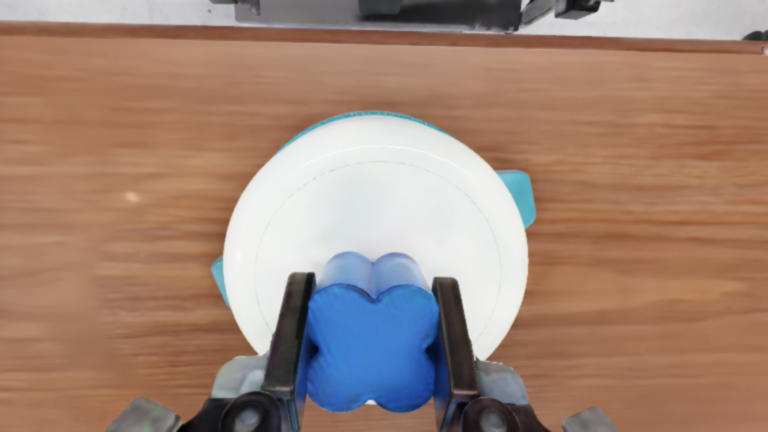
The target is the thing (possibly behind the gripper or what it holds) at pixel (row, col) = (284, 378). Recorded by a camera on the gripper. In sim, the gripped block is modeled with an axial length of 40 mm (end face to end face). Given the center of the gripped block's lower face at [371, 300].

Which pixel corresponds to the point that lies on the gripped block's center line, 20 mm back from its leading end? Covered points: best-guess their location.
[371, 321]
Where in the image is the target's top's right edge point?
[522, 273]
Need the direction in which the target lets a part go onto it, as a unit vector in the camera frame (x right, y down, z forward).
[-0.05, -0.27, 0.96]
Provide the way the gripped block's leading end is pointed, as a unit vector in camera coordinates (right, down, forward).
[-0.04, -0.13, 0.99]
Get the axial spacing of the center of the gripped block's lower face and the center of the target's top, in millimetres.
3.3
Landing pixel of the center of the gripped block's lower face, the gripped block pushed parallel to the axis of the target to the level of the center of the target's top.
[371, 295]
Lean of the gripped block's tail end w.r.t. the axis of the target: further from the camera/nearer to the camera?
nearer
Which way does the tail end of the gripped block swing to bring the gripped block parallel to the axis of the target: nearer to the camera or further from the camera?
further
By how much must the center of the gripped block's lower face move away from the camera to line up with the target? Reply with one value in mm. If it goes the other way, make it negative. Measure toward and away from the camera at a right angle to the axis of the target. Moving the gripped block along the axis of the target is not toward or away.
-4.5
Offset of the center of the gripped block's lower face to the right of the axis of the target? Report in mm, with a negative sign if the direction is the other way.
-3.1
